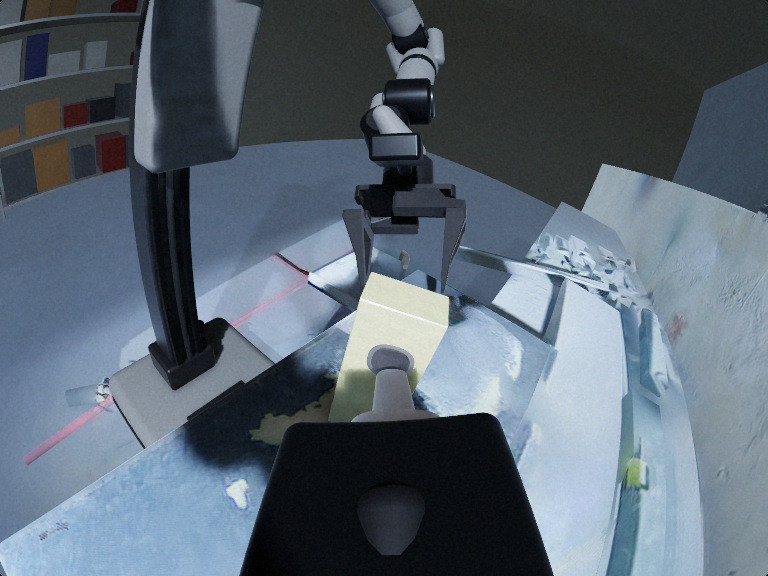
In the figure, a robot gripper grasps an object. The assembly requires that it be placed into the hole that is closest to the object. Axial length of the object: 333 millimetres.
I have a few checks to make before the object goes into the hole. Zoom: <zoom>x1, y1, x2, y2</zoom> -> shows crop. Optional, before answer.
<zoom>360, 300, 460, 400</zoom>
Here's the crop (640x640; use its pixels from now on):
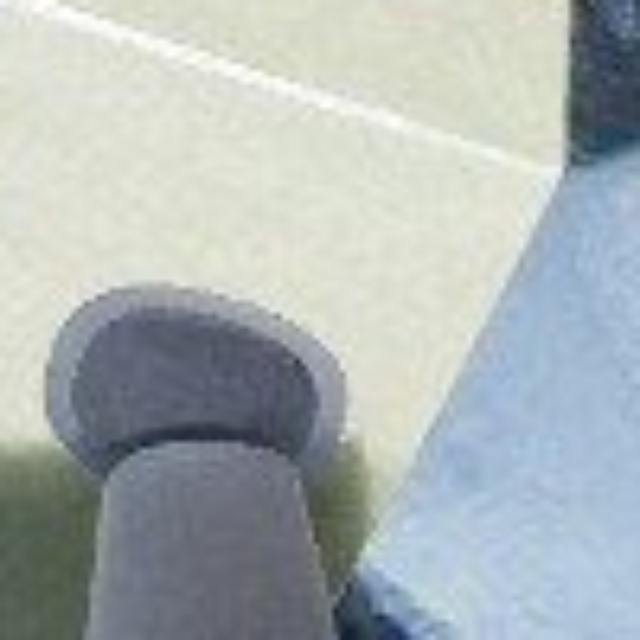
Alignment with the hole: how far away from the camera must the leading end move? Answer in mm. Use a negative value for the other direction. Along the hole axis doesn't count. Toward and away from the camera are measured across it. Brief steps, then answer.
Leading end at [200, 490], hole at [193, 402]
Gap along the axis ≈ 7.8 mm
Pushed straight in, it lands at [214, 425]
Its miss has a component of 18.4 px away from the camera
Scale that way ≈ 8.07 px/mm
Offset = 18.4 / 8.07 = 2.3 mm
So: -2.3
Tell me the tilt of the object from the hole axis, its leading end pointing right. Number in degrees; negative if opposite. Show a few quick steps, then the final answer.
Leading end at [200, 490]
10 mm back along its center line: [206, 595]
If it were straight, that would be at [180, 578]
The difference has a component of 29.3 px right
At about 12.38 px/mm, that's 29.3 / 12.38 = 2.4 mm
Its back end leans asin(2.4 / 10) = 14° that way, so its leading end points left
So: -14
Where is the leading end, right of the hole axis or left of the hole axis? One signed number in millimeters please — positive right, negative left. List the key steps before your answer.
Leading end at [200, 490], hole at [193, 402]
Gap along the axis ≈ 7.8 mm
Pushed straight in, it lands at [214, 425]
Its miss has a component of 25.7 px right
Scale that way ≈ 11.61 px/mm
Offset = 25.7 / 11.61 = 2.2 mm
So: +2.2
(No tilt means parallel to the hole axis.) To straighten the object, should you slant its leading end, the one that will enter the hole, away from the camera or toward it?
away
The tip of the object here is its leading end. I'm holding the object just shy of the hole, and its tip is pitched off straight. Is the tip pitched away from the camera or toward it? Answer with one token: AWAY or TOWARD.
TOWARD
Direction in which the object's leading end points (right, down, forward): [-0.04, -0.71, 0.71]
